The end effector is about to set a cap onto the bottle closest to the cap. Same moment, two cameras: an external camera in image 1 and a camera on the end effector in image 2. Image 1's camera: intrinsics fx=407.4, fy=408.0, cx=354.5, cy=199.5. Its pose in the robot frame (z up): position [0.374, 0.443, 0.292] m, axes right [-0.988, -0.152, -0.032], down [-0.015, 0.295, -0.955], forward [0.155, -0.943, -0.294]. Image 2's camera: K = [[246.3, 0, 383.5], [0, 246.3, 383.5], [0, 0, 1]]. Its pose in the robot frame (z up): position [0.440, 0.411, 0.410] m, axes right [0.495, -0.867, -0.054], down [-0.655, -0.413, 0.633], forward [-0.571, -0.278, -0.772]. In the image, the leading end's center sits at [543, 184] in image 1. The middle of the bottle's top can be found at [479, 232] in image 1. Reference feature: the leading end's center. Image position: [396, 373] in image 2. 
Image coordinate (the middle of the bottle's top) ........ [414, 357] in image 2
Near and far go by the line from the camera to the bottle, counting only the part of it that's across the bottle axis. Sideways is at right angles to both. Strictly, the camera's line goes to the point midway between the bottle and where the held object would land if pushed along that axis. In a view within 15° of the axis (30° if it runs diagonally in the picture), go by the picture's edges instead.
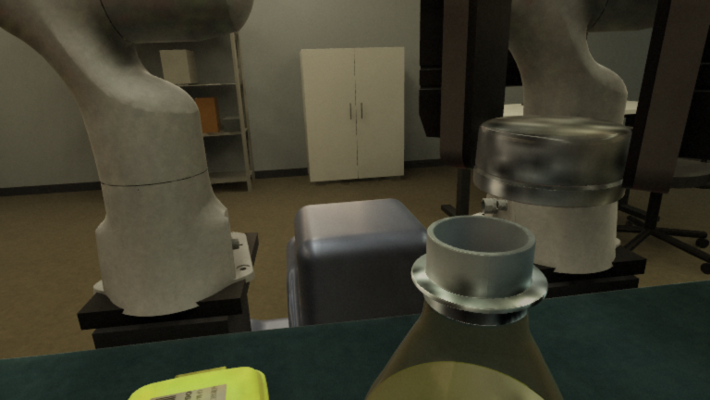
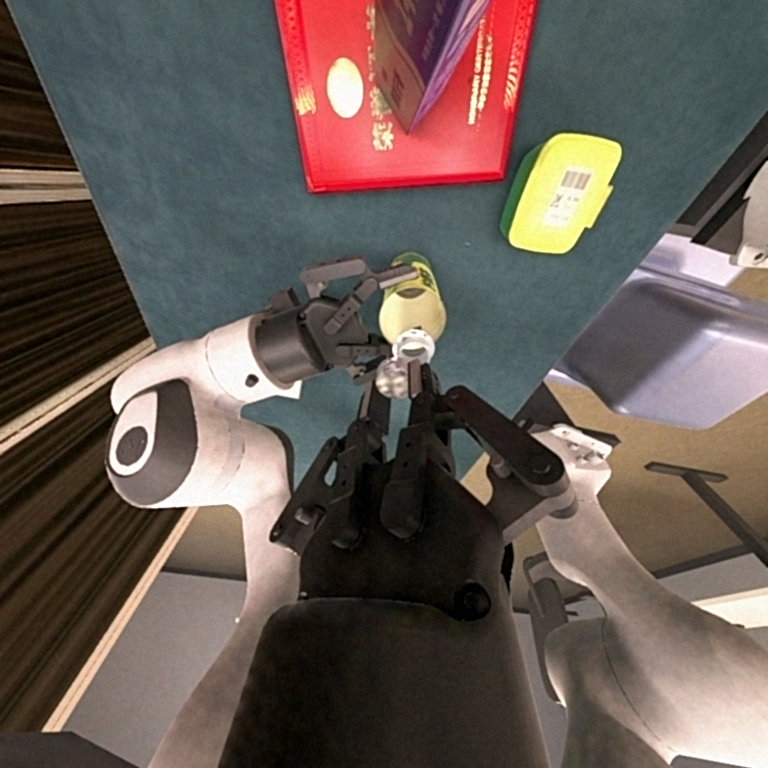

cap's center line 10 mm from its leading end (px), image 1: [550, 136]
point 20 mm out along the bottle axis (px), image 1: [484, 148]
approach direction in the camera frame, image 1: [0.03, 0.96, 0.29]
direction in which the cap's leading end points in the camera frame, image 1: [0.03, 0.94, 0.33]
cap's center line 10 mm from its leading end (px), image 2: [395, 382]
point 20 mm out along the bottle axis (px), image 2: [415, 373]
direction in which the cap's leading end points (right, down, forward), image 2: [0.09, -0.62, 0.78]
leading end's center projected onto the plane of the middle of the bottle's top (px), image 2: [396, 362]
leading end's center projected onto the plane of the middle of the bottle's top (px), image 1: [537, 247]

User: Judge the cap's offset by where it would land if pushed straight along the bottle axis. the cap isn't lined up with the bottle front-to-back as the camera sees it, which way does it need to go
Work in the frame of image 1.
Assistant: back, away from the camera

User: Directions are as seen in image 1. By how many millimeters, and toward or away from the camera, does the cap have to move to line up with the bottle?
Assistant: 6 mm away from the camera.

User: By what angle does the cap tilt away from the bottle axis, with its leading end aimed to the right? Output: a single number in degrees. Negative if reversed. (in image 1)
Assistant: -1

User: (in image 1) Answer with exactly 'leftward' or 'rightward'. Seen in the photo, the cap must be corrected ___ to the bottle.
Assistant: leftward

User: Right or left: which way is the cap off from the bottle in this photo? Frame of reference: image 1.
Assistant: It's off to the right.

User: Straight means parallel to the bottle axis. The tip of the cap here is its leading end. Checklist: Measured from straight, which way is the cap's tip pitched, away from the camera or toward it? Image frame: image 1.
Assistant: The tip is pitched 2° away from the camera.

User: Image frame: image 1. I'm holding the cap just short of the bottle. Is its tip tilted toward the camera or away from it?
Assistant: Away from the camera.

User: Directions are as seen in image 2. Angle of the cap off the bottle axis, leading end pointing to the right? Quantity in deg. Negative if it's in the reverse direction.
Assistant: 2

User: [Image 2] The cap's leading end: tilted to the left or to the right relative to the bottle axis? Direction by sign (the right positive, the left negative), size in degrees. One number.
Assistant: 2
